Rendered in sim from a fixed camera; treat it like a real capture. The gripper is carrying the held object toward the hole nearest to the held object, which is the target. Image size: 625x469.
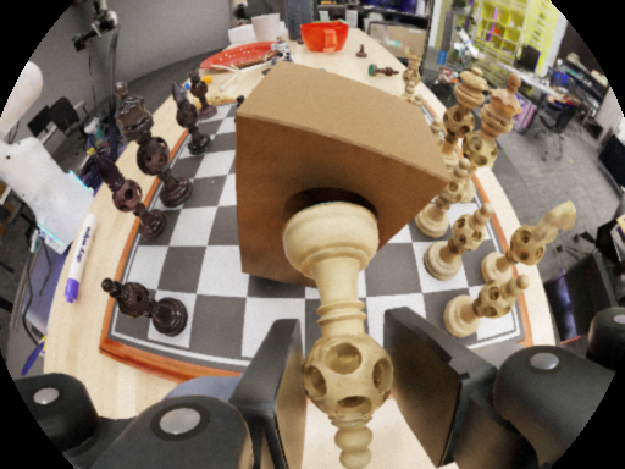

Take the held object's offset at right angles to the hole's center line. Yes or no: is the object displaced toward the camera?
Yes
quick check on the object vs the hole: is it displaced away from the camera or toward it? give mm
toward the camera, 4 mm
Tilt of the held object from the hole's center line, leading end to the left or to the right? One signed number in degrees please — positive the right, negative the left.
-12
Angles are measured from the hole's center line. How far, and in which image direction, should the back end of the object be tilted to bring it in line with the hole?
12° to the left
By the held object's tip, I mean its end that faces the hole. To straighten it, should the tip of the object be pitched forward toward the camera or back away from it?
The tip should be pitched forward toward the camera.
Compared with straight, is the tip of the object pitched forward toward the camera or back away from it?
The tip is pitched back away from the camera.
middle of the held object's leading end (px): (329, 231)
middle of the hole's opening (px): (330, 221)
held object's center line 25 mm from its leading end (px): (341, 310)
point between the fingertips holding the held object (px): (343, 350)
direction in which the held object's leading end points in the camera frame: [-0.09, -0.83, 0.55]
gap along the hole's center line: 7 mm
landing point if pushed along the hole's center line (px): (331, 213)
